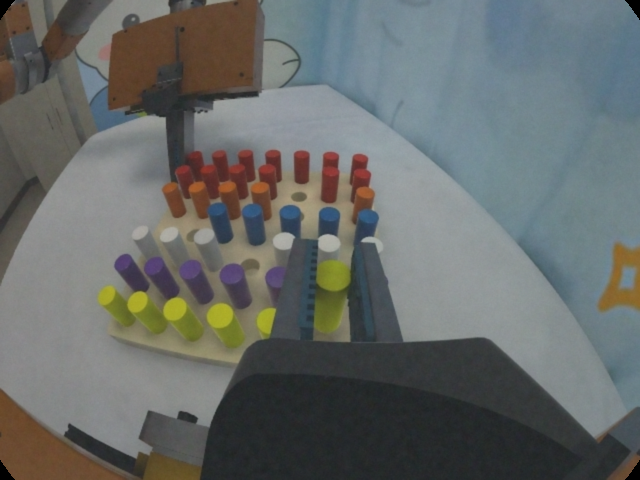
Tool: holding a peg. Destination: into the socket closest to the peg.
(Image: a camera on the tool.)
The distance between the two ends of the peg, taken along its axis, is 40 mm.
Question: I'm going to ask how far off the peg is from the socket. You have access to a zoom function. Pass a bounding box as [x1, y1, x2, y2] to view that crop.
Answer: [260, 250, 390, 380]
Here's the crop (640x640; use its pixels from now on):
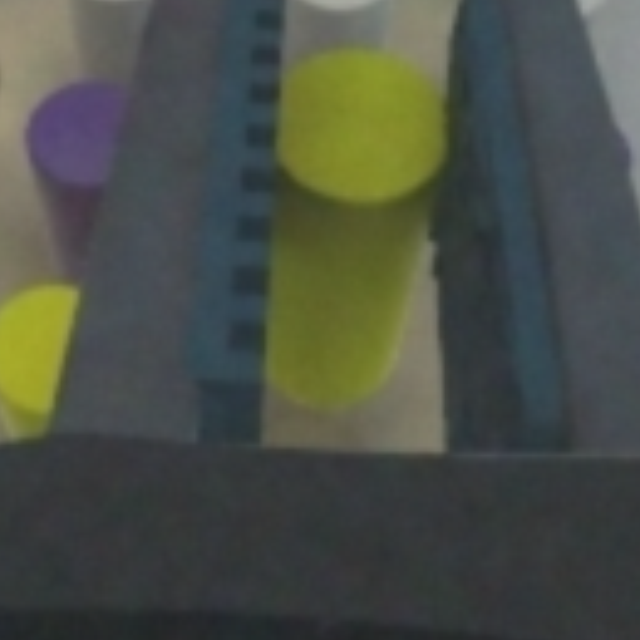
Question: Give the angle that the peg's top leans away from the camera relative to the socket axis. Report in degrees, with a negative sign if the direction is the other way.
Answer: -0.5
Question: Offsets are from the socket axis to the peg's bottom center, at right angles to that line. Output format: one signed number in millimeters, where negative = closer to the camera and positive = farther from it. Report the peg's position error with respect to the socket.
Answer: 4
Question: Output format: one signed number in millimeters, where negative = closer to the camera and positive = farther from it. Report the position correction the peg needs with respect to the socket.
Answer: -4
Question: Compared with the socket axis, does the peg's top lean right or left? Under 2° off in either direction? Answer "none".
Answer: none
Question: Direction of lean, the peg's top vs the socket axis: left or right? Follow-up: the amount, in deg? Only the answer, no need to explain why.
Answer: Right, 0.3°
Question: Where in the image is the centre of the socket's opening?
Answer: [308, 466]
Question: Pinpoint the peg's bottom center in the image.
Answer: [325, 344]
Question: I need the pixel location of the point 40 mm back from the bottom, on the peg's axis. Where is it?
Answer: [358, 122]
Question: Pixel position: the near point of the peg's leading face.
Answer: [316, 409]
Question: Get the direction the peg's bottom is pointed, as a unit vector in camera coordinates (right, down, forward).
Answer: [-0.04, 0.67, 0.74]
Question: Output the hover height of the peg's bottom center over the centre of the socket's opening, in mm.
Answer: 25 mm
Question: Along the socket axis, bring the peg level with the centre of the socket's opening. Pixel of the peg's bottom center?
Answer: [313, 434]
